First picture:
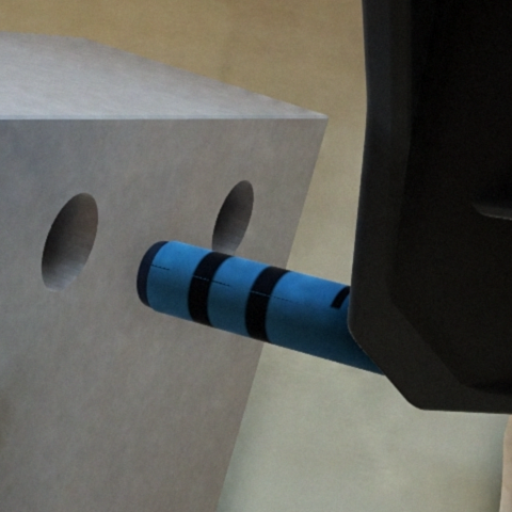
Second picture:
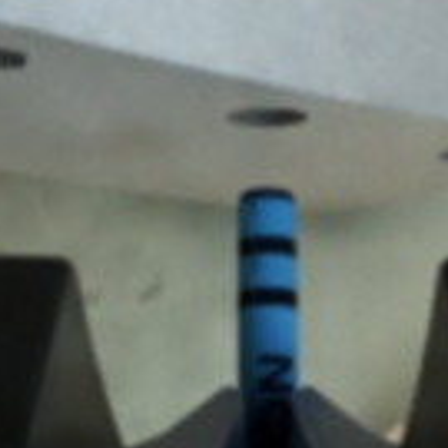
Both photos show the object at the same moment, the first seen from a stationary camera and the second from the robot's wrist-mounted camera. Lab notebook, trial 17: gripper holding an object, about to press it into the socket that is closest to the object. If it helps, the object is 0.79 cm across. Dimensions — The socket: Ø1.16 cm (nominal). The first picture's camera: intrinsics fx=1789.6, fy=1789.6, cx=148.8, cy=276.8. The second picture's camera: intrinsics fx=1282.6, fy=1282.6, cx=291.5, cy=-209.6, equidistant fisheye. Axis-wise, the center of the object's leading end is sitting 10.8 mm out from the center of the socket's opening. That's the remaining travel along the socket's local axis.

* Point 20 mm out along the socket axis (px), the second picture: (268, 261)
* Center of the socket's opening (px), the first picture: (70, 242)

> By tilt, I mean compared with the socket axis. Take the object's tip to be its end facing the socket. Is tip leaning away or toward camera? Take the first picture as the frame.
away

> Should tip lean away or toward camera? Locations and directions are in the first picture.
toward
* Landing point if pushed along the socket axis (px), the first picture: (69, 241)
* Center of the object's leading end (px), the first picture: (153, 272)
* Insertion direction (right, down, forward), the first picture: [-0.86, -0.32, 0.40]
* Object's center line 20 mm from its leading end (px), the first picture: (315, 316)
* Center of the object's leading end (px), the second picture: (266, 194)
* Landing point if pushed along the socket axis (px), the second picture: (266, 117)
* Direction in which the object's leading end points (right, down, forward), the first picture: [-0.83, -0.22, 0.51]

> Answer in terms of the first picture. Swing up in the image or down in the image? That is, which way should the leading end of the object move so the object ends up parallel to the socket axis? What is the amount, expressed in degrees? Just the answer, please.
Up, 5°

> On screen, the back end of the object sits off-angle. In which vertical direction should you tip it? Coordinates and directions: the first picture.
Down
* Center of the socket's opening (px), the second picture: (266, 117)
